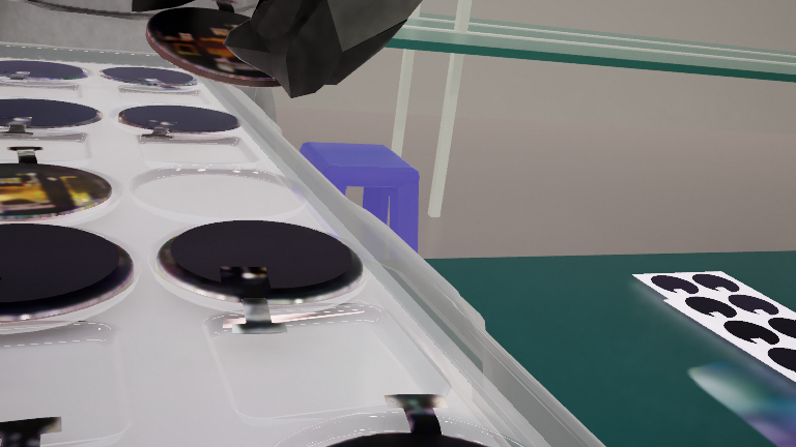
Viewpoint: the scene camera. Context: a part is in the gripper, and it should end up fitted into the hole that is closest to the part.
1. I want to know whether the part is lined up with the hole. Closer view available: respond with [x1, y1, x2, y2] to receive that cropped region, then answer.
[60, 0, 400, 340]
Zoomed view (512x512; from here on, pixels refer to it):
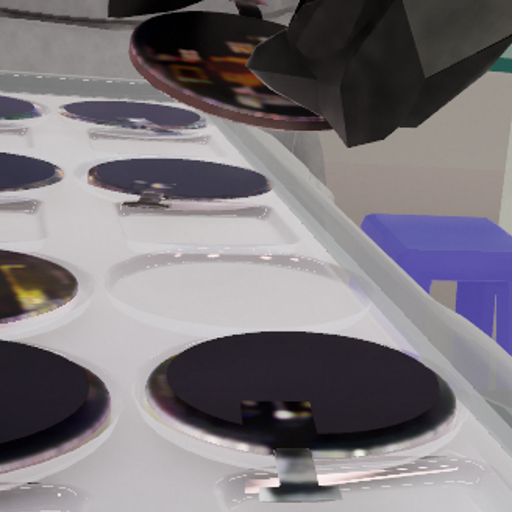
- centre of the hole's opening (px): (241, 283)
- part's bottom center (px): (254, 76)
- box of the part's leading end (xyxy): [128, 24, 373, 133]
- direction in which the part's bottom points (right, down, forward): [-0.29, 0.80, 0.52]
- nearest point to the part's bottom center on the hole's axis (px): (251, 86)
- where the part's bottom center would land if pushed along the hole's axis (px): (245, 263)
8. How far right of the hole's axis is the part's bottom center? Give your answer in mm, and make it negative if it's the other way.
0
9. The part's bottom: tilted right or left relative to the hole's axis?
left
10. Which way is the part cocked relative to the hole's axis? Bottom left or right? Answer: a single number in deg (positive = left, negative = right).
7.0
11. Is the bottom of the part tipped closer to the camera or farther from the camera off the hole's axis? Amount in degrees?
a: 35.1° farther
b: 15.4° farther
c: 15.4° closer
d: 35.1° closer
b
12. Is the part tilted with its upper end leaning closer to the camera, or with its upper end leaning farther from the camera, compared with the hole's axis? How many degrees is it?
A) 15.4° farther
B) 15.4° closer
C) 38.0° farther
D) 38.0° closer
B
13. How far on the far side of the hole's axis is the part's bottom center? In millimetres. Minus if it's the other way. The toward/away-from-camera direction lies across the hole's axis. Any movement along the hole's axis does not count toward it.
14
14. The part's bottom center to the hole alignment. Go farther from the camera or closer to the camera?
closer
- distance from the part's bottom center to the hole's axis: 14 mm
